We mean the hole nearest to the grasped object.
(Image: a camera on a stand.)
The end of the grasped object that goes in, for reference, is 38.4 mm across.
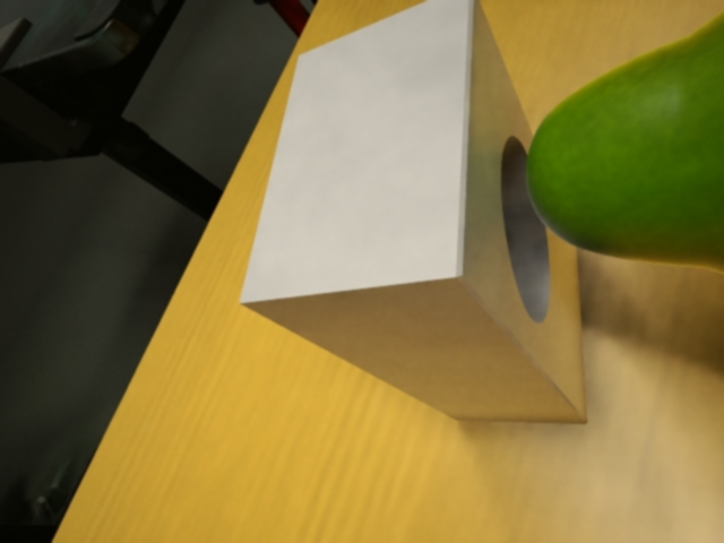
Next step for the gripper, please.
Tilt the grasped object's tail end 3° up in the image and 5° farther from the camera, pivoting on its leading end. Shift the grasped object 9.5 mm down in the image and 5.6 mm farther from the camera. Then guide it straight in.
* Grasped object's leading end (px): (532, 181)
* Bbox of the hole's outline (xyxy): [501, 136, 549, 323]
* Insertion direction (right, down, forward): [-0.85, 0.12, 0.50]
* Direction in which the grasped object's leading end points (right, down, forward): [-0.82, 0.06, 0.57]
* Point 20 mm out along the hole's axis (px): (636, 212)
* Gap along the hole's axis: 3.2 mm
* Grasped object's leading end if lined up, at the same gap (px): (544, 227)
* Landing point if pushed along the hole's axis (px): (515, 184)
